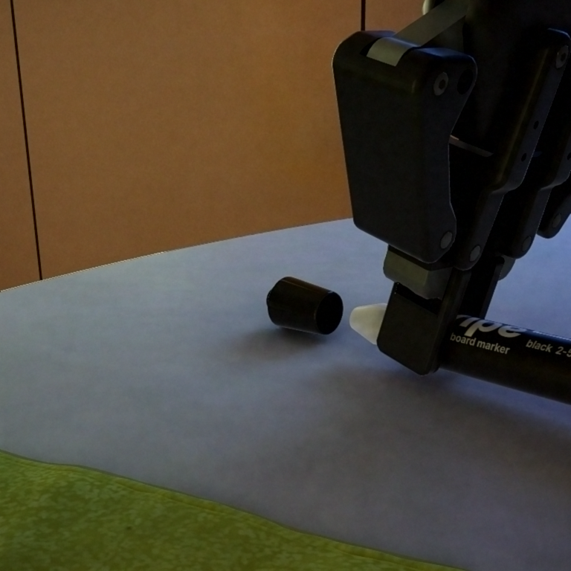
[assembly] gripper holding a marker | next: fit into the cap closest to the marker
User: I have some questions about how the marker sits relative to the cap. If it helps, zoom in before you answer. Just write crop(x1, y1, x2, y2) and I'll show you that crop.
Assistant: crop(240, 250, 380, 390)
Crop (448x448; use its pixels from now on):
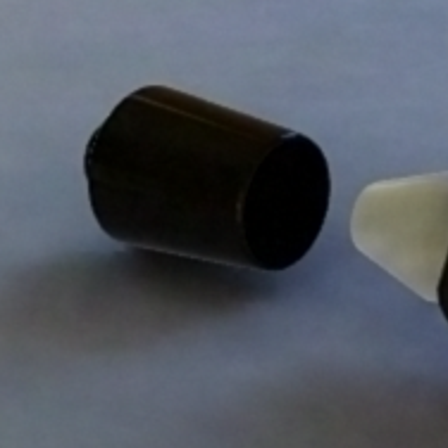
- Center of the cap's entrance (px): (286, 203)
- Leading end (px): (373, 217)
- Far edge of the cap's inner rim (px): (323, 213)
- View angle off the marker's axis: 53.3 degrees
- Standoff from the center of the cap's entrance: 15.7 mm
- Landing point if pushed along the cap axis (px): (265, 188)
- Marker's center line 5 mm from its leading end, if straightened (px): (410, 227)
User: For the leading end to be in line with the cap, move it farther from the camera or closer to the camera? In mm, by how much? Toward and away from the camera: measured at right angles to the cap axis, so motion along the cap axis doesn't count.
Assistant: Farther, 4.4 mm
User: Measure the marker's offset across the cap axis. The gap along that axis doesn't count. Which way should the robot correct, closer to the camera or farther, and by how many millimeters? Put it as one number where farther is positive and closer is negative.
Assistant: +4.4 mm
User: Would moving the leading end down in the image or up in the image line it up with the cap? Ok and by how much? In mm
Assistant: Down, 1.1 mm
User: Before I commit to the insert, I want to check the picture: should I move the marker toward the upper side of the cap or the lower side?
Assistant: Move it toward the lower side in the picture.
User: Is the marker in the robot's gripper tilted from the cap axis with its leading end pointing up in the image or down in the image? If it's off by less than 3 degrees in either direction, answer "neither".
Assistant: neither
